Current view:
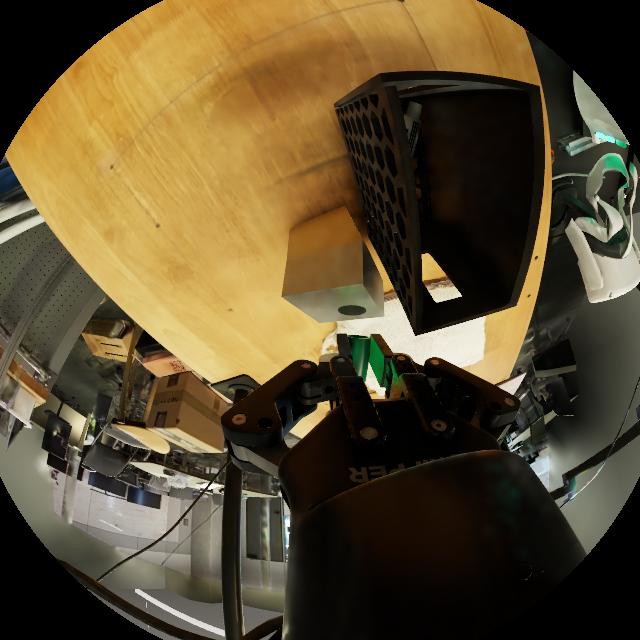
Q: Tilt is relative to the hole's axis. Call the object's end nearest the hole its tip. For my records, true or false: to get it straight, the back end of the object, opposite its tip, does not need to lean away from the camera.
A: True
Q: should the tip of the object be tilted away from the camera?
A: yes
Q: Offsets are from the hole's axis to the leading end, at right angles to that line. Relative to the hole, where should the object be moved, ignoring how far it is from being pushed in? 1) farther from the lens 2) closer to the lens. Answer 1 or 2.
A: 1
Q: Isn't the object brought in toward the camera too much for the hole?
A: Yes
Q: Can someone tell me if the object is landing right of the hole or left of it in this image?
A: It's landing right of it.
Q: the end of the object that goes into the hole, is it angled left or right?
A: right
